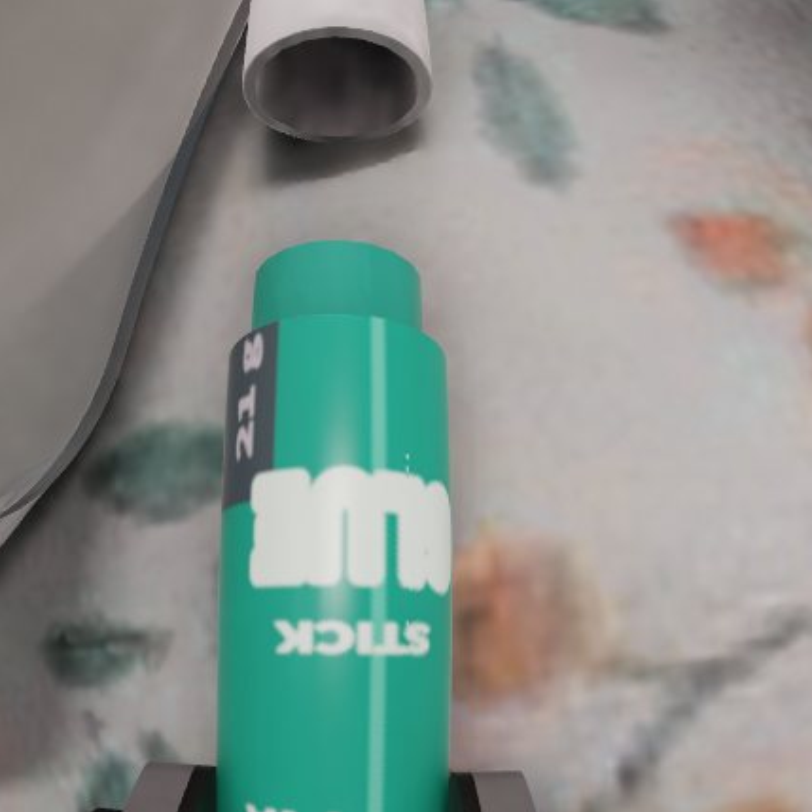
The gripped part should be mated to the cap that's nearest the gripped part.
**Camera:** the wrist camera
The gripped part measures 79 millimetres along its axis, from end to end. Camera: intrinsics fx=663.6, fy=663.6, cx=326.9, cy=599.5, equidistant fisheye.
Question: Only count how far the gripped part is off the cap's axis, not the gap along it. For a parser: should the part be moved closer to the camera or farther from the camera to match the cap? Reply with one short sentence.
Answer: It should be moved closer to the camera.

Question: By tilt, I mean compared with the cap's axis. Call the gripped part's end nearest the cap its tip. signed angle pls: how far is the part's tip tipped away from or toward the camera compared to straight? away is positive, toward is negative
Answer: +6°

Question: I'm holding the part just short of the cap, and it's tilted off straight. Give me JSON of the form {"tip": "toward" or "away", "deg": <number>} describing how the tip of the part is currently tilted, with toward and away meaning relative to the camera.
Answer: {"tip": "away", "deg": 6}

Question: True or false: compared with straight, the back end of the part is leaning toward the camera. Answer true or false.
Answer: true
